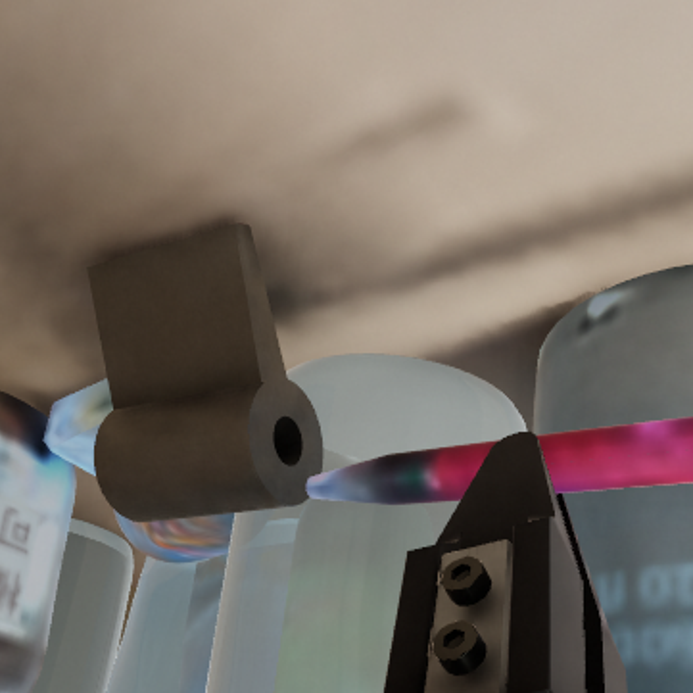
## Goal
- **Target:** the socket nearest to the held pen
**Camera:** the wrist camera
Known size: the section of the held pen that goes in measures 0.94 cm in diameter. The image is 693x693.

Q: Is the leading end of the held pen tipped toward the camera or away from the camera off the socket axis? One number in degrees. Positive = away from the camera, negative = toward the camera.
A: 5
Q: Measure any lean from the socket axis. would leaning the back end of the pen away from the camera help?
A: yes
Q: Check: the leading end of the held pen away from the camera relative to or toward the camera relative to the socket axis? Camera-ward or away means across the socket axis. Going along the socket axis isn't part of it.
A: toward
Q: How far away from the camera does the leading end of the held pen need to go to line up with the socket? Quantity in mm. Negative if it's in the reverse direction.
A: 3.0
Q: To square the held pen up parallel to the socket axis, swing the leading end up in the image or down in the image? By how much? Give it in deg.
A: down, 1 deg
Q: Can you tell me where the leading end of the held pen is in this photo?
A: (313, 487)
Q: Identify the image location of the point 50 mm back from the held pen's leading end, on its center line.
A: (552, 463)
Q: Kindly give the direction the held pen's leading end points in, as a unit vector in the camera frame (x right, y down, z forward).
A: [-0.85, 0.08, 0.53]
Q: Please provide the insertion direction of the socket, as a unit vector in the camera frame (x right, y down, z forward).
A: [-0.89, 0.10, 0.45]
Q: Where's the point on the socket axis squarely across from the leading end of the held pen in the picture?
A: (314, 437)
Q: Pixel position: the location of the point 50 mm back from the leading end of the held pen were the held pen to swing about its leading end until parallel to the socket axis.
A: (561, 458)
